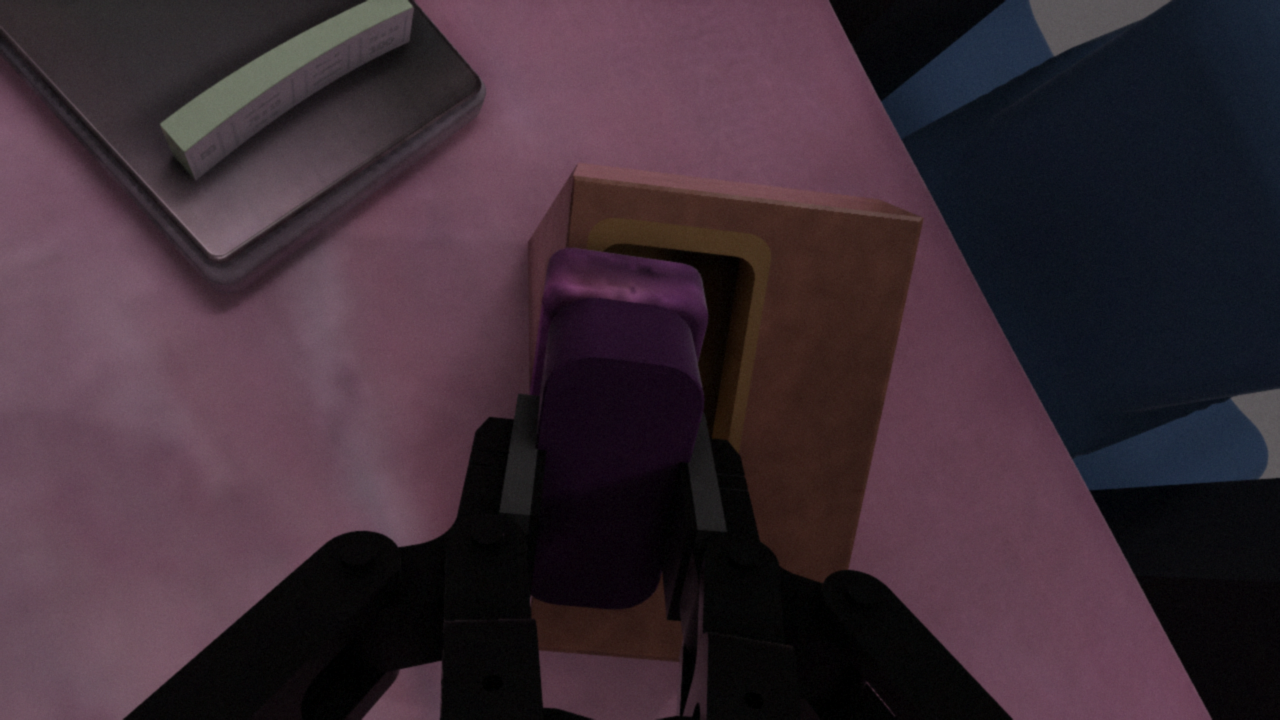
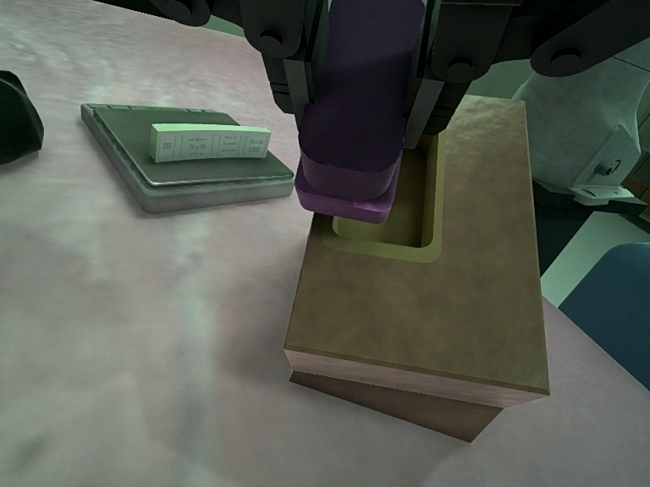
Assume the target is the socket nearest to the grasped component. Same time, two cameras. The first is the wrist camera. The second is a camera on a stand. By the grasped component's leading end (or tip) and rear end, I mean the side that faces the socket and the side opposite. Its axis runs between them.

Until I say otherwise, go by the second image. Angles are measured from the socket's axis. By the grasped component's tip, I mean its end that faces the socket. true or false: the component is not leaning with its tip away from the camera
false
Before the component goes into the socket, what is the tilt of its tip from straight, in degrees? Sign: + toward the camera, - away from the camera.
-14°
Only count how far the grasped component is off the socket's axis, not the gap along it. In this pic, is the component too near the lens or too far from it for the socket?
Too far
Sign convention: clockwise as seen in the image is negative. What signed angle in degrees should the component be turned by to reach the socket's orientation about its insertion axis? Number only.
2
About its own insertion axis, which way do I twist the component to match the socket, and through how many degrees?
Counterclockwise, through 2 degrees.
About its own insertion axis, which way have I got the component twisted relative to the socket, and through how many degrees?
Clockwise, through 2 degrees.
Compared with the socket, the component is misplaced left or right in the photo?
Left
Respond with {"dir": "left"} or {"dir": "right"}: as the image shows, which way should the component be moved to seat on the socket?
{"dir": "right"}
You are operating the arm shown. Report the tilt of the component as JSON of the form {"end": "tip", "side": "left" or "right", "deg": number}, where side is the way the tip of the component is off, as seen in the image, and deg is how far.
{"end": "tip", "side": "left", "deg": 2}
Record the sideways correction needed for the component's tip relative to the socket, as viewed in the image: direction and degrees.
Right, 2°
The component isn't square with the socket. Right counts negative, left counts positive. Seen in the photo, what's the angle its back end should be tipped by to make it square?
2°
